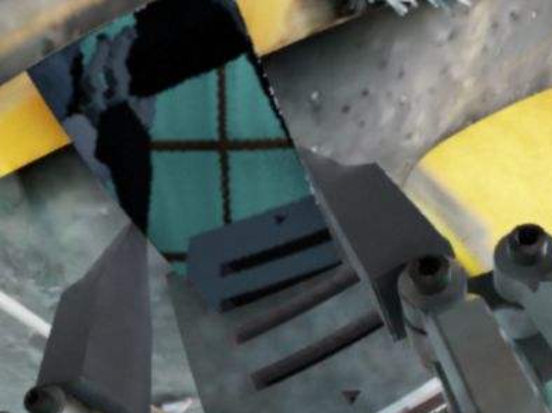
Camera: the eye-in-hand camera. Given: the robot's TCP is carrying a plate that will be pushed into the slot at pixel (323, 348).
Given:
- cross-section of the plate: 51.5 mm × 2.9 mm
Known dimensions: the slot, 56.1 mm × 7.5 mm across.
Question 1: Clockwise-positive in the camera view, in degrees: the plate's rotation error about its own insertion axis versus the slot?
6°
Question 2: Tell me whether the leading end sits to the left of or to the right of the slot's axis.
Left
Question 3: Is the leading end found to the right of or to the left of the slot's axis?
Left
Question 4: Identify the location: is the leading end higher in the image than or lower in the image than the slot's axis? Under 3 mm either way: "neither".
Higher
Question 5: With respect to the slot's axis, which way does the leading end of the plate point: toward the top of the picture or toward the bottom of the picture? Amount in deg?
Down, 5 degrees
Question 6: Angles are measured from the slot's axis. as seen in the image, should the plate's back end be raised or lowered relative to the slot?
it should be lowered.
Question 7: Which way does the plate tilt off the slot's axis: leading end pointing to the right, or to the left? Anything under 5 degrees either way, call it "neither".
neither
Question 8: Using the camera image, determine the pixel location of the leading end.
(279, 288)
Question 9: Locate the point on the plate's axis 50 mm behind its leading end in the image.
(221, 203)
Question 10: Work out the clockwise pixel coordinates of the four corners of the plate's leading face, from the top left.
(218, 308), (339, 259), (342, 264), (219, 314)
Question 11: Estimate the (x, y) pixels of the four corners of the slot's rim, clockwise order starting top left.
(249, 374), (386, 301), (398, 316), (256, 391)
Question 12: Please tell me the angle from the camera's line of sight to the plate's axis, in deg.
36 degrees
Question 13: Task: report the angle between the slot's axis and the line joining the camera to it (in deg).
20 degrees
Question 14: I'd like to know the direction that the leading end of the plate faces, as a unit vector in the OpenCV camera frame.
[0.31, 0.80, 0.52]
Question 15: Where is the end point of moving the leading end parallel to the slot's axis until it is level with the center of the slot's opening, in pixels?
(284, 294)
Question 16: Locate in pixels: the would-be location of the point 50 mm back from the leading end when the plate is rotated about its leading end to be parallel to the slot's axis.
(223, 214)
